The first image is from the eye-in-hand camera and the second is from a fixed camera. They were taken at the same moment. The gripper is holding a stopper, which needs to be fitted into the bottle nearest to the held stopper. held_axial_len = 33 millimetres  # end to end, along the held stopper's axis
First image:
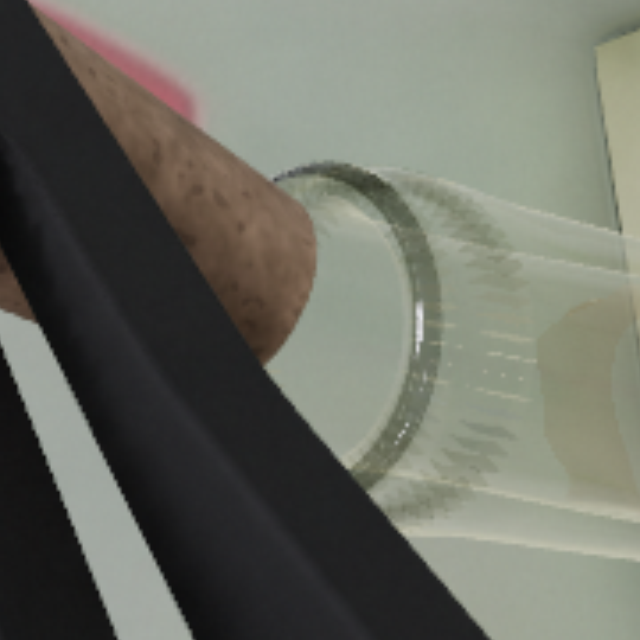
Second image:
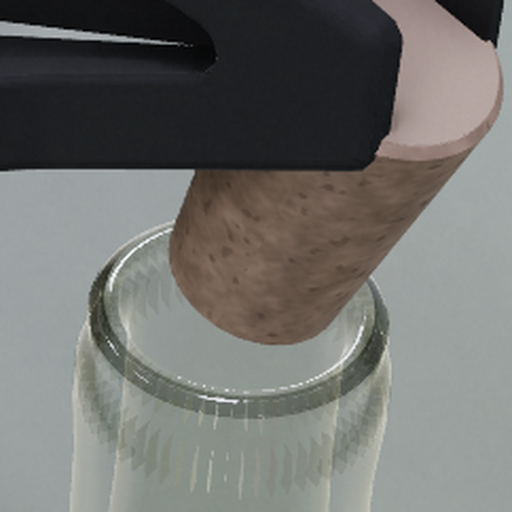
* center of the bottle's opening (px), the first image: (294, 329)
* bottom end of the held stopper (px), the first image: (250, 297)
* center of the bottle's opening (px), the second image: (239, 305)
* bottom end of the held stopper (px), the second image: (252, 275)
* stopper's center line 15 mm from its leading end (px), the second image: (310, 176)
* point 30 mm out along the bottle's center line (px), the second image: (264, 49)
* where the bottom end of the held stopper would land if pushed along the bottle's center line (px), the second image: (247, 318)
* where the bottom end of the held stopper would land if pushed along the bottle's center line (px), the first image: (299, 306)
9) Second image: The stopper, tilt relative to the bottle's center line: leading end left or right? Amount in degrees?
left, 17°
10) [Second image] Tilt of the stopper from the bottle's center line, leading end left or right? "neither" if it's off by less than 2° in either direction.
left
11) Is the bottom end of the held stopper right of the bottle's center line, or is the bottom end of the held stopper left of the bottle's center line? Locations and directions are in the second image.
right
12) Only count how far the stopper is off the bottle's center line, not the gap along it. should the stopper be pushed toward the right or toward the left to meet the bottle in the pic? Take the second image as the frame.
toward the left
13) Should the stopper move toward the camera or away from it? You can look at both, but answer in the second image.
away
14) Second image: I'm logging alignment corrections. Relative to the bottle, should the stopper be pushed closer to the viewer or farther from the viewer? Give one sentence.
It should be pushed farther from the viewer.
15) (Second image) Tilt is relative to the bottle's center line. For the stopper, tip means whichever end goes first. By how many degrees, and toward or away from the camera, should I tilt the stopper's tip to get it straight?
9 degrees, toward the camera.
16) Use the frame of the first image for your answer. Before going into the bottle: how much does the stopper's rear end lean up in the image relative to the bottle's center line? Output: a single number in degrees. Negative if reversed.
16
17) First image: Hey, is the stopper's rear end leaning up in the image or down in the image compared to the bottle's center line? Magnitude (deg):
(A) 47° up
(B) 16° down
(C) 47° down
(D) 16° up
D
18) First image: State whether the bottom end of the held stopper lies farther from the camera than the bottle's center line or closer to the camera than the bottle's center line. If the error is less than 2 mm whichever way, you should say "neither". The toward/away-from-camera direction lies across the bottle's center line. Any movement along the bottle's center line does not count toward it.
neither
